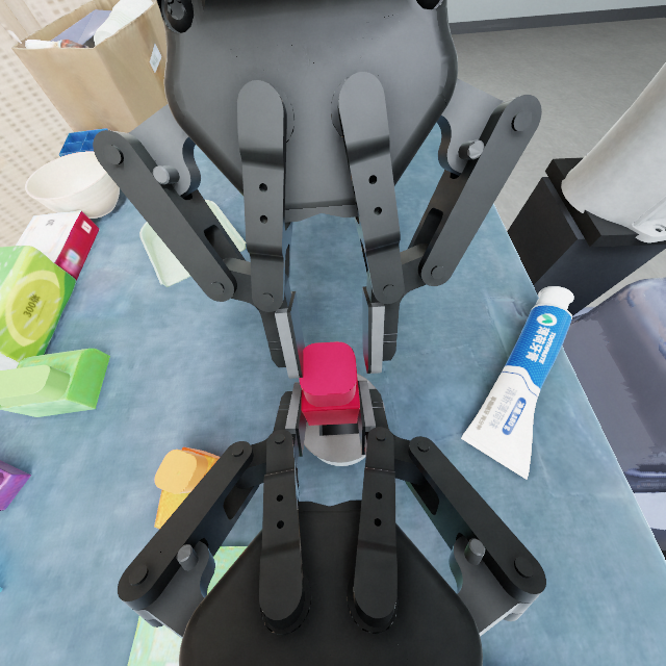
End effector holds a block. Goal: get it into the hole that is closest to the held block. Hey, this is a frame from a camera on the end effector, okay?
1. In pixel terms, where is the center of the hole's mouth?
(339, 412)
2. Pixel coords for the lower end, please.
(332, 400)
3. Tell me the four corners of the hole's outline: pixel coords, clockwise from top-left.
(318, 393), (358, 390), (362, 433), (319, 435)
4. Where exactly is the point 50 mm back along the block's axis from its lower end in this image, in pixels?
(328, 372)
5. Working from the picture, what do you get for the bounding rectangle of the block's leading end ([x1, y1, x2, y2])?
[308, 377, 357, 426]
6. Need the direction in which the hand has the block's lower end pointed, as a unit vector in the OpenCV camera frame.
[0.04, 0.50, 0.87]
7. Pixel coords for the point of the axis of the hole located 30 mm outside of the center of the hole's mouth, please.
(338, 403)
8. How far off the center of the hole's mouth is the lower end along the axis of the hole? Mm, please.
Unclear from nearly end-on: probably 38 to 63 mm. A look from the side would help.
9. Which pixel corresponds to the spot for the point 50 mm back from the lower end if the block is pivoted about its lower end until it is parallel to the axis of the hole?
(327, 375)
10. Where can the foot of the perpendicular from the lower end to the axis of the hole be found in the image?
(337, 397)
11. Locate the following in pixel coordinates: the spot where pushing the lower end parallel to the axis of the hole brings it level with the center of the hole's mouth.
(334, 415)
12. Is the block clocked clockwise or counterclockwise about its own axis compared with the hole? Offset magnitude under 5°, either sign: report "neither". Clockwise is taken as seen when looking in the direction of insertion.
neither
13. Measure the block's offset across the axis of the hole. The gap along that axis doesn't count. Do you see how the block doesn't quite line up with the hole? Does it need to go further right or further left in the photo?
It needs to go further right.
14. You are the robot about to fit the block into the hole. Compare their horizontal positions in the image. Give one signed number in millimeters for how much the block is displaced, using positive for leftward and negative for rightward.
+4.0 mm
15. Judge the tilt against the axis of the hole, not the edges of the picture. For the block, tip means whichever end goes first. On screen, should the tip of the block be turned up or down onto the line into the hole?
up
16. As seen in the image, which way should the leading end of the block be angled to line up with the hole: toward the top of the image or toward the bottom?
top
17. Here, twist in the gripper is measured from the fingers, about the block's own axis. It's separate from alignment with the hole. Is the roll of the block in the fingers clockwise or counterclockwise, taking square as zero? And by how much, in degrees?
Counterclockwise, 1.5°
